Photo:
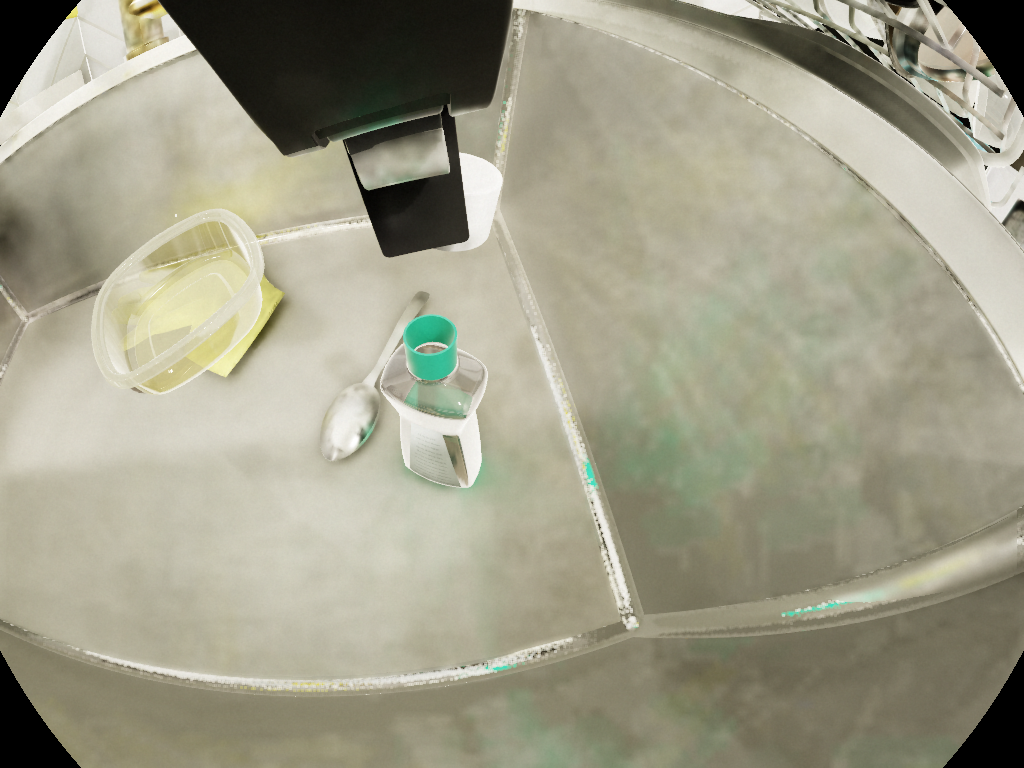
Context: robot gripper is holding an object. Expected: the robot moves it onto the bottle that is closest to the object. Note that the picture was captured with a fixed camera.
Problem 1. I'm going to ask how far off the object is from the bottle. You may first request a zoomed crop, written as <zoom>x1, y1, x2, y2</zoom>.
<zoom>350, 200, 580, 430</zoom>
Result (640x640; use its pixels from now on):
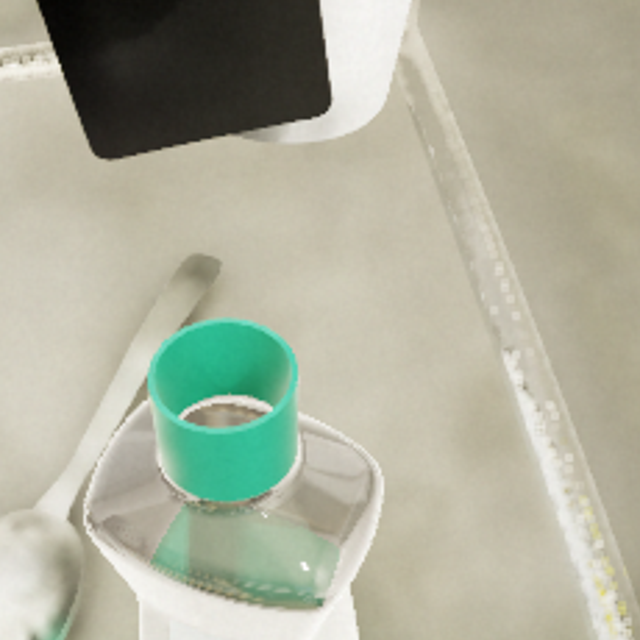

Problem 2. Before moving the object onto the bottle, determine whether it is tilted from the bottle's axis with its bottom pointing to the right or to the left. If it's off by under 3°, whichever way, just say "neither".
Left

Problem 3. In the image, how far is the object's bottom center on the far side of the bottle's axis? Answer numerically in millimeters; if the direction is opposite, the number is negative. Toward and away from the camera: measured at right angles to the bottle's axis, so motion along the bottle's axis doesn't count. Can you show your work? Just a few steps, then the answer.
Bottom at (273, 72), bottle at (222, 373)
Gap along the axis ≈ 48.3 mm
Pushed straight on, it lands at (276, 381)
Its miss has a component of 11.5 px nearer to the camera
Scale that way ≈ 5.74 px/mm
Offset = 11.5 / 5.74 = 2.0 mm
So: -2.0

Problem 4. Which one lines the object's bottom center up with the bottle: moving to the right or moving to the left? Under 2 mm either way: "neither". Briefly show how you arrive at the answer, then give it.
Bottom at (273, 72), bottle at (222, 373)
Gap along the axis ≈ 48.3 mm
Pushed straight on, it lands at (276, 381)
Its miss has a component of 53.1 px to the right
Scale that way ≈ 7.55 px/mm
Offset = 53.1 / 7.55 = 7.0 mm
So: Left

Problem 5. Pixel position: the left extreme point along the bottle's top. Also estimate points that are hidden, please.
(146, 378)

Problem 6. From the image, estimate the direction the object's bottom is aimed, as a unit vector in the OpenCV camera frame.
[-0.24, 0.53, 0.82]

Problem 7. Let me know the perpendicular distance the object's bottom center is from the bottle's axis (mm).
7.3 mm
